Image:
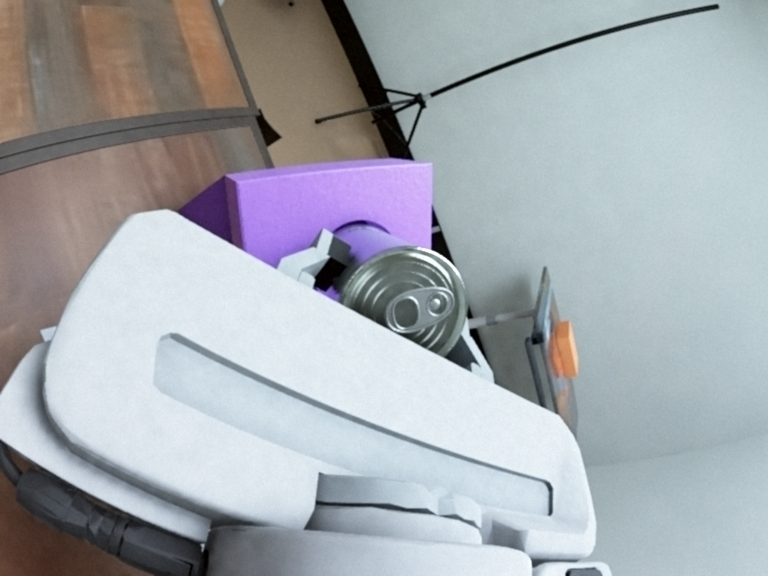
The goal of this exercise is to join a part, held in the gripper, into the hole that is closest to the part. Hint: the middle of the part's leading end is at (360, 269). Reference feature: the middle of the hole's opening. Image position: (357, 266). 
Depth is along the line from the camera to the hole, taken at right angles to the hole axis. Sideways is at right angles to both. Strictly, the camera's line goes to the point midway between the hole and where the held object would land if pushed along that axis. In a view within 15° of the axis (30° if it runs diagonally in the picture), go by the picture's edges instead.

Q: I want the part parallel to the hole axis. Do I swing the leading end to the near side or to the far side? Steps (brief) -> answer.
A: If it were straight, the part would be seen about 32° from end-on
It's seen about 16° from end-on
Its back end leans 32 - 16 = 16° to the near side, so its leading end points to the far side
Final answer: near side
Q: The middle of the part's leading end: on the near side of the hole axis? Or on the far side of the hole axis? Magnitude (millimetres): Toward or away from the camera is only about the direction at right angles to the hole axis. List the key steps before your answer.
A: Leading end at (360, 269), hole at (357, 266)
Gap along the axis ≈ 7.9 mm
Pushed straight in, it lands at (354, 265)
Its miss has a component of 3.6 px to the near side
Scale that way ≈ 1.38 px/mm
Offset = 3.6 / 1.38 = 2.6 mm
Final answer: 2.6 mm to the near side
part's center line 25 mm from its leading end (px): (369, 278)
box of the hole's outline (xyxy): [313, 220, 398, 310]
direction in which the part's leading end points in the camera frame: [-0.26, -0.25, 0.93]
